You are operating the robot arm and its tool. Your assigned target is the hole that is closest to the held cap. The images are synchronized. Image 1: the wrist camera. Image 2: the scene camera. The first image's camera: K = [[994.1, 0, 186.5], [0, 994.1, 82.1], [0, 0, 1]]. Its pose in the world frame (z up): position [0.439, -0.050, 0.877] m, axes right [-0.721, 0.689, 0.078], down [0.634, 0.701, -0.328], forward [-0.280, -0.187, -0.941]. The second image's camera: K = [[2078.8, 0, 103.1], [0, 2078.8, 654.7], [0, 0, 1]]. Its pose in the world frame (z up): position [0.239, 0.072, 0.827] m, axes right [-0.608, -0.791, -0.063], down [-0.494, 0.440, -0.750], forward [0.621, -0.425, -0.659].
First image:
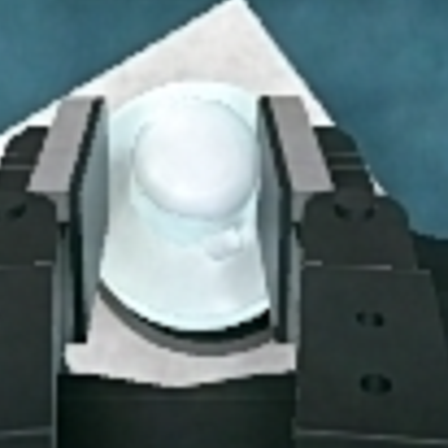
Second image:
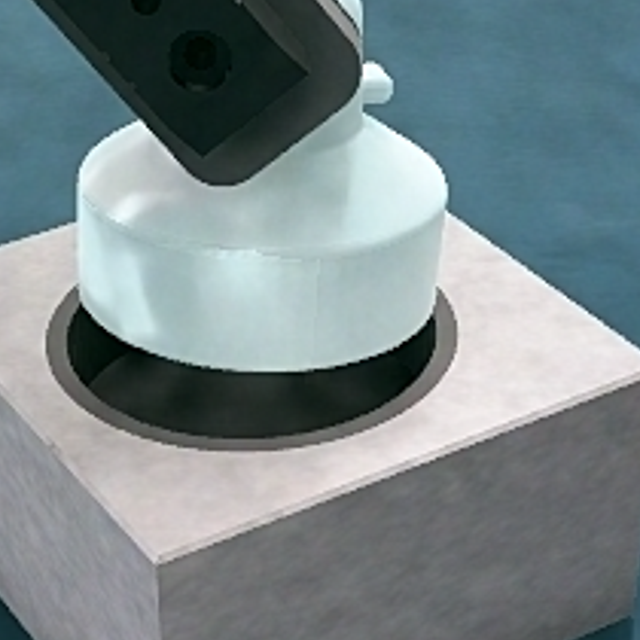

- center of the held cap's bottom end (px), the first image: (198, 215)
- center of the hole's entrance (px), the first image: (208, 223)
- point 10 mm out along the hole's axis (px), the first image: (214, 212)
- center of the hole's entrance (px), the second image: (250, 331)
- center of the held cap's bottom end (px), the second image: (255, 289)
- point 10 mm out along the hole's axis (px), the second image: (248, 257)
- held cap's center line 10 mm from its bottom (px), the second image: (260, 210)
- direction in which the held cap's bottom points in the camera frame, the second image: [-0.01, 0.81, 0.58]
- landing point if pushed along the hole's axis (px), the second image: (256, 321)
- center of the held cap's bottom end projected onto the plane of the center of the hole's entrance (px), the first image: (196, 219)
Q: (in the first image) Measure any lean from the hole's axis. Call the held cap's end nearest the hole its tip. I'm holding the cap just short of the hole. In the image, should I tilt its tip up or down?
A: Up
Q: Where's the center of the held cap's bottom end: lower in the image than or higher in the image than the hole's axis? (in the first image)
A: higher
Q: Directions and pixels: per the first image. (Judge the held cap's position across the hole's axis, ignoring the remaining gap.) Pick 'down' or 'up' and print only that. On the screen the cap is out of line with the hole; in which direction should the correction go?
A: down
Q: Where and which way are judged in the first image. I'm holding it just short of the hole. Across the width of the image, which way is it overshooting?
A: To the left.
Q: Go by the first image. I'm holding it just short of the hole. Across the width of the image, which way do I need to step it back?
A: To the right.
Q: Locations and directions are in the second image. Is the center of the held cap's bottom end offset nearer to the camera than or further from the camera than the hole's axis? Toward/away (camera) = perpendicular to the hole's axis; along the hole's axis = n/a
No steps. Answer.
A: further
